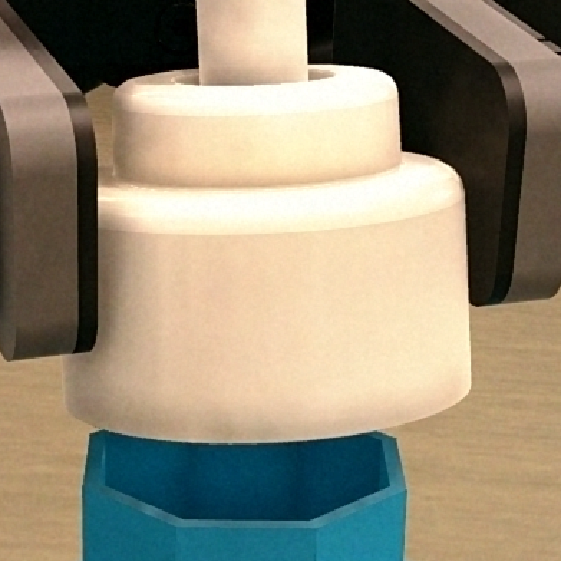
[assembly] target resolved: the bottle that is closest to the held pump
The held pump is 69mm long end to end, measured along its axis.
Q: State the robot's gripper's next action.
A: Swing the held pump's rear end 4 deg to the right and 7 deg toward the viewer, pivoting on its bottom. Shift the held pump 1.9 mm to the left. Then push it straight on.
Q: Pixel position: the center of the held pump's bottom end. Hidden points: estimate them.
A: [267, 388]
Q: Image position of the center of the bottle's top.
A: [244, 460]
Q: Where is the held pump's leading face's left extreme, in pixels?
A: [64, 396]
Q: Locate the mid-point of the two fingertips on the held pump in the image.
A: [280, 196]
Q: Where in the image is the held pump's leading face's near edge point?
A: [265, 443]
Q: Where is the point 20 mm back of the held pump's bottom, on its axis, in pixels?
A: [257, 160]
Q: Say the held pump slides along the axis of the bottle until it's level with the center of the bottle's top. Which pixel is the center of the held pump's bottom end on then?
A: [265, 460]
